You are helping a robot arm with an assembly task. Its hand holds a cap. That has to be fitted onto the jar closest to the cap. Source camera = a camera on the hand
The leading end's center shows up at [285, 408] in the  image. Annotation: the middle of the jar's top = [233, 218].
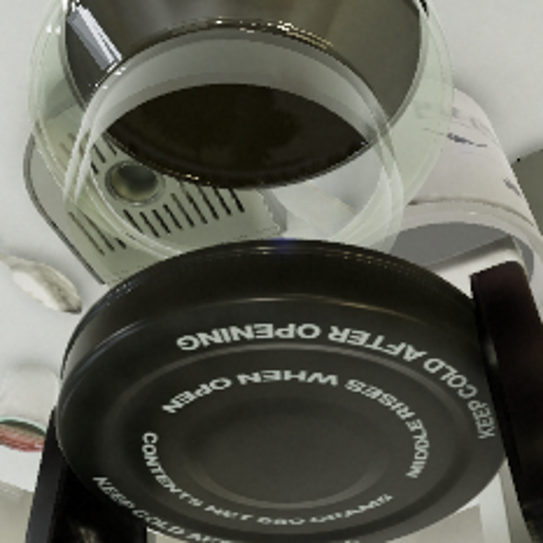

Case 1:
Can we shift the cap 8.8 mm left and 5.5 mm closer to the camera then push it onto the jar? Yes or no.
No. Swing the cap's tail end 5° farther from the camera, pivoting on its leading end. Then make that move, and push it straight on.
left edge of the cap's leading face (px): [66, 399]
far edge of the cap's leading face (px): [279, 512]
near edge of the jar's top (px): [230, 70]
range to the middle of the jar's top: 12.5 cm
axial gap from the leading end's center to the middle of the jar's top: 35.3 mm
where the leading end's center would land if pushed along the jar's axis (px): [282, 240]
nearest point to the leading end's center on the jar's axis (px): [226, 388]
